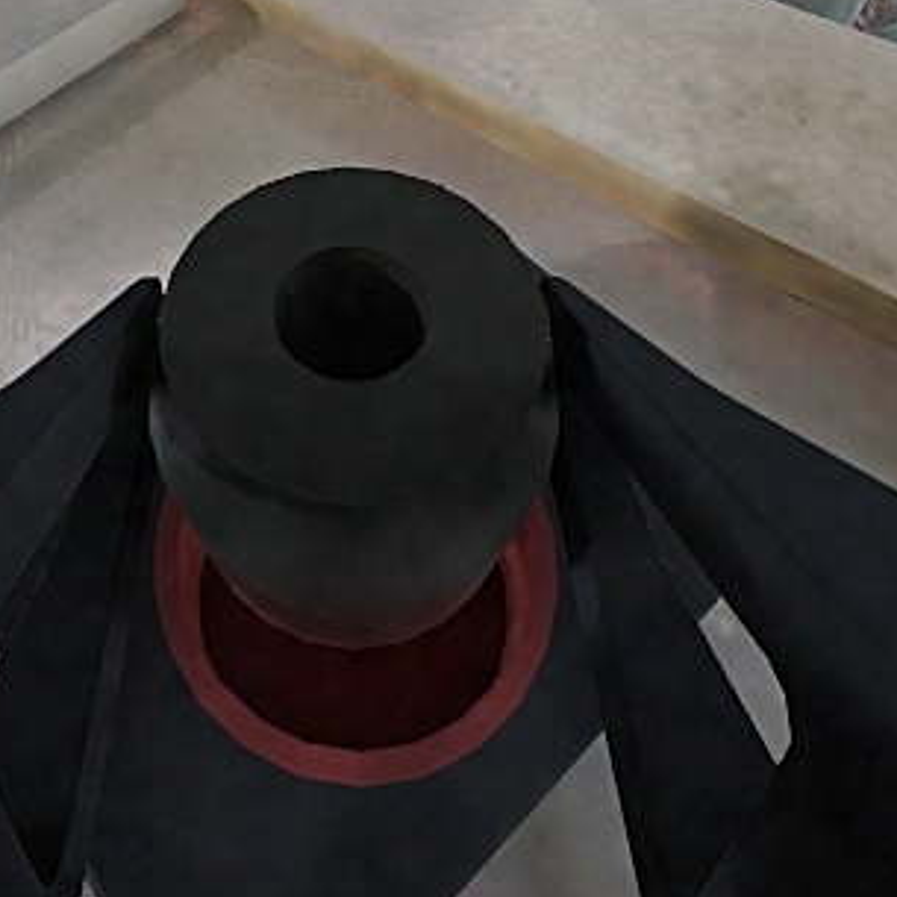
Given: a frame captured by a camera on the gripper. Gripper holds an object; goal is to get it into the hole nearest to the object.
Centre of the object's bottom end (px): (349, 472)
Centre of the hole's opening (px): (352, 536)
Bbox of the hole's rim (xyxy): [177, 375, 532, 752]
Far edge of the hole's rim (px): (354, 376)
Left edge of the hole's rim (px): (179, 527)
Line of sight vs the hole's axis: 19°
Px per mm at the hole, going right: 6.8
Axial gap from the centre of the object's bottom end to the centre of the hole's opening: 1.1 mm

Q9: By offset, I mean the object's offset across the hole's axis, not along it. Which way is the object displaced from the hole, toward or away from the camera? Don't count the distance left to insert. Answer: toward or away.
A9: away

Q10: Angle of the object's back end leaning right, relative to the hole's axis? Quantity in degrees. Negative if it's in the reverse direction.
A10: 0
